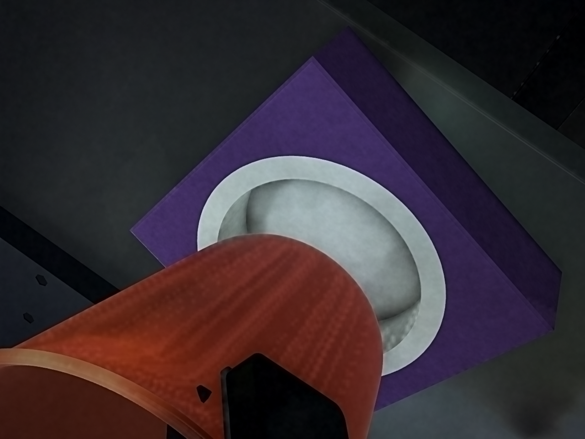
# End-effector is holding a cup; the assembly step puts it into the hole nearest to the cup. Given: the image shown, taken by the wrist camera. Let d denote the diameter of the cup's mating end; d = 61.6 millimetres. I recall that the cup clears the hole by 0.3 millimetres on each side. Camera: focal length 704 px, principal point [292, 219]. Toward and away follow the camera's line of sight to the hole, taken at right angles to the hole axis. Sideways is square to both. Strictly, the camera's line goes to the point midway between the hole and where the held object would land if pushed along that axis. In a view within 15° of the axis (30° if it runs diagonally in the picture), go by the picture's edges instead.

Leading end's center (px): [278, 333]
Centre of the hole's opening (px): [313, 276]
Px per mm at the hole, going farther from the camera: 2.7
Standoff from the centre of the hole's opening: 25.4 mm
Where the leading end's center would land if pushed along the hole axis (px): [312, 279]
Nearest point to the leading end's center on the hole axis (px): [279, 330]
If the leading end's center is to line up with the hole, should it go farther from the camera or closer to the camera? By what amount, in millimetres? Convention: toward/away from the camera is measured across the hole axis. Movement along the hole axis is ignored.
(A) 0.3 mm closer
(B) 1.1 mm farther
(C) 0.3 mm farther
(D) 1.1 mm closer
D
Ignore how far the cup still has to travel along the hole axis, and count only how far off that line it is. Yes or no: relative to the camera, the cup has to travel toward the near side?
Yes
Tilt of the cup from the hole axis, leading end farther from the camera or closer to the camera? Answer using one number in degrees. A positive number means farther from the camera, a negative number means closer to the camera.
10
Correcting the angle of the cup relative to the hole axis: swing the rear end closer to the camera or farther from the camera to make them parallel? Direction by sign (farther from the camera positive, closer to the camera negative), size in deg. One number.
10
